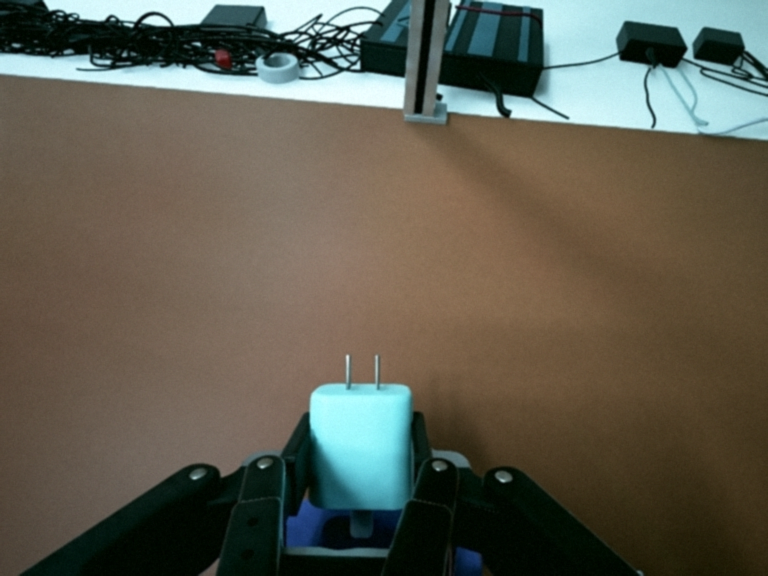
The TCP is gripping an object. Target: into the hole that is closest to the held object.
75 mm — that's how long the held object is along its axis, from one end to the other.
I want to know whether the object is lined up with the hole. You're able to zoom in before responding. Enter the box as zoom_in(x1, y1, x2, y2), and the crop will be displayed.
zoom_in(130, 186, 520, 576)
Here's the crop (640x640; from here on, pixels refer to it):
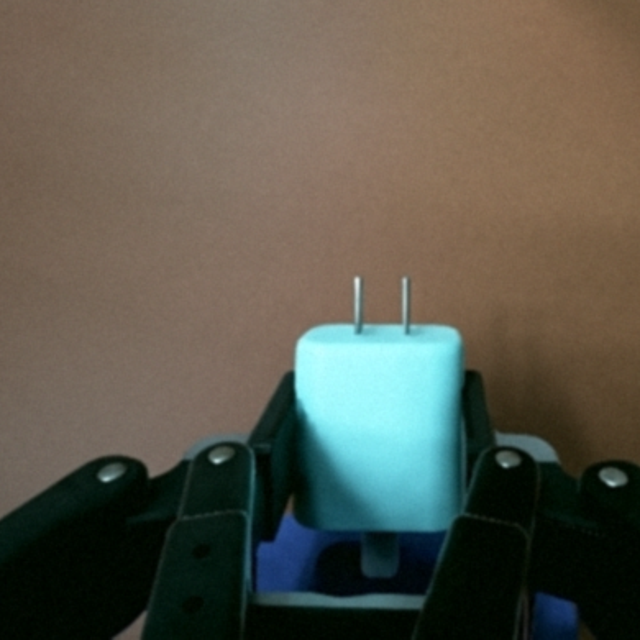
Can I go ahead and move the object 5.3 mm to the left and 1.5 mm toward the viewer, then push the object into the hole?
Not yet. That move goes the wrong way. Tilt the object's back end 5 deg to the right and 2 deg toward the viewer, pivoting on its leading end. Move the object 5.3 mm to the right and 1.5 mm toward the viewer. Then push it straight in.
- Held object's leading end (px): (379, 574)
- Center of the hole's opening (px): (399, 581)
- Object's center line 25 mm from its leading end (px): (380, 470)
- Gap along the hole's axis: 0.5 mm
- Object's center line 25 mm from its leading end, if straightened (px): (388, 472)
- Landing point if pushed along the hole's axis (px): (379, 576)
